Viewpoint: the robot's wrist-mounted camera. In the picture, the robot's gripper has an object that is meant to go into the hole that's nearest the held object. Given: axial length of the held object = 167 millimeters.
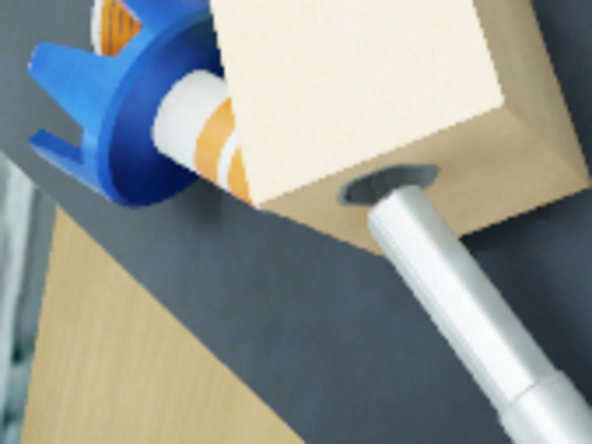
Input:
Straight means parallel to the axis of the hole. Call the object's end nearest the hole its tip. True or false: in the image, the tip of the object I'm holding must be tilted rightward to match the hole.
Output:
True

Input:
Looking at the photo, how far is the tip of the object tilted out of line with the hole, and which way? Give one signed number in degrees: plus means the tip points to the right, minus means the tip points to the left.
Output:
-20°

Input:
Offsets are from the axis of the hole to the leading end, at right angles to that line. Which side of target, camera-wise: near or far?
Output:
Near.
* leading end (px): (390, 203)
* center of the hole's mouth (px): (388, 185)
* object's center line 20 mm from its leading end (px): (461, 300)
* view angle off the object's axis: 70°
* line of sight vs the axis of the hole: 70°
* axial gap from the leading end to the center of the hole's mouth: 0.44 cm
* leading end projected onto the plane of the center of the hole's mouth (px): (384, 178)
